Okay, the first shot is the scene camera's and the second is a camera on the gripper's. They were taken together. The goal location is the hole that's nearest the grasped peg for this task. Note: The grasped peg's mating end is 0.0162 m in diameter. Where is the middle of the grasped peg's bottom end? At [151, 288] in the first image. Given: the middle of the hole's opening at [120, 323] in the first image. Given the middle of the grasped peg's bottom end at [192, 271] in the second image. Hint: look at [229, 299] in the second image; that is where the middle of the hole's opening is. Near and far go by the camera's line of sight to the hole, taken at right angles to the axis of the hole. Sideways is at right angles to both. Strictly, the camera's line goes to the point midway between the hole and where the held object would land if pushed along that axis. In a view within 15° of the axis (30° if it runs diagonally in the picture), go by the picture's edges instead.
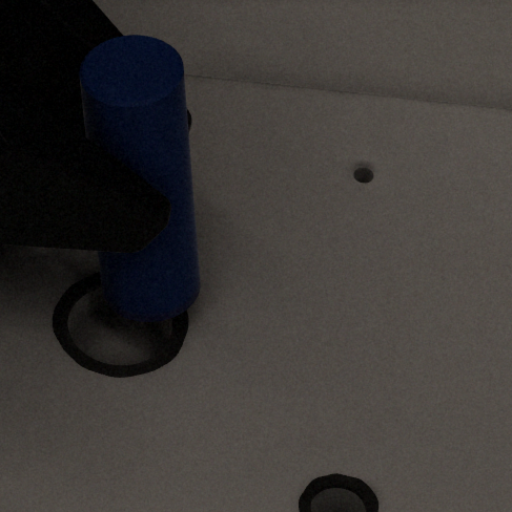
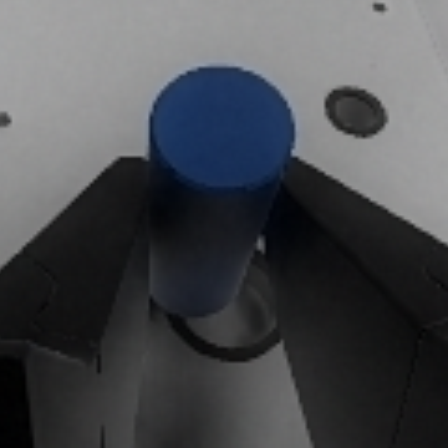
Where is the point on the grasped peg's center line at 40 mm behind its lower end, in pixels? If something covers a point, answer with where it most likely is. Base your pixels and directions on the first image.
[135, 111]

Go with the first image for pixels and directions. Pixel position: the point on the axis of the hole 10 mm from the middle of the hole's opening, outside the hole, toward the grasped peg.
[123, 285]

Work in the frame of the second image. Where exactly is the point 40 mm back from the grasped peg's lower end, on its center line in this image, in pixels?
[214, 163]

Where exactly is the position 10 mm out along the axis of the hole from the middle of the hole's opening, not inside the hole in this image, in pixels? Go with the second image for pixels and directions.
[241, 272]

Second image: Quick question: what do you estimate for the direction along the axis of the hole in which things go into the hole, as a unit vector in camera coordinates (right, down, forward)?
[-0.10, 0.68, 0.73]

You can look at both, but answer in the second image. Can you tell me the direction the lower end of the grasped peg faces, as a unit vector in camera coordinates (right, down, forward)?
[-0.02, 0.57, 0.82]

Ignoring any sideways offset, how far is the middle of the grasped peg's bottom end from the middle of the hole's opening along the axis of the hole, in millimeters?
2.5 mm

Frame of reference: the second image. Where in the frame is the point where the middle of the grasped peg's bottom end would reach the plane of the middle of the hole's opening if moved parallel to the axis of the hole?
[190, 278]

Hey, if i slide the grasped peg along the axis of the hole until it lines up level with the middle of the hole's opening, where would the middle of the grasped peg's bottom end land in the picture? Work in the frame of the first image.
[150, 297]

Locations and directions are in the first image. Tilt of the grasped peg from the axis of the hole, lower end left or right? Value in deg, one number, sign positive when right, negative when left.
7

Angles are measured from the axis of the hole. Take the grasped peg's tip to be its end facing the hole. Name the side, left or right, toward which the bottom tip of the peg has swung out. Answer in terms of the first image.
right

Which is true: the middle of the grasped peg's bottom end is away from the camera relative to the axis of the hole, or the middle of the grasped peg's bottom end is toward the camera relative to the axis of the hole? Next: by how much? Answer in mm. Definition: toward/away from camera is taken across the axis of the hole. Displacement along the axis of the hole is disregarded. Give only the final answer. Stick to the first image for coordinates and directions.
Away, 5.8 mm

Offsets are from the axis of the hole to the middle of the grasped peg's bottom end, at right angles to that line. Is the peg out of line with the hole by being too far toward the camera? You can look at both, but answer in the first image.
No

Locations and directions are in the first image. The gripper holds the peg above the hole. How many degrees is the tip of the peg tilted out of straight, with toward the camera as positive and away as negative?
+5°

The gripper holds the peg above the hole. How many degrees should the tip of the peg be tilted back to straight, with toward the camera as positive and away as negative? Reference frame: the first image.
-5°
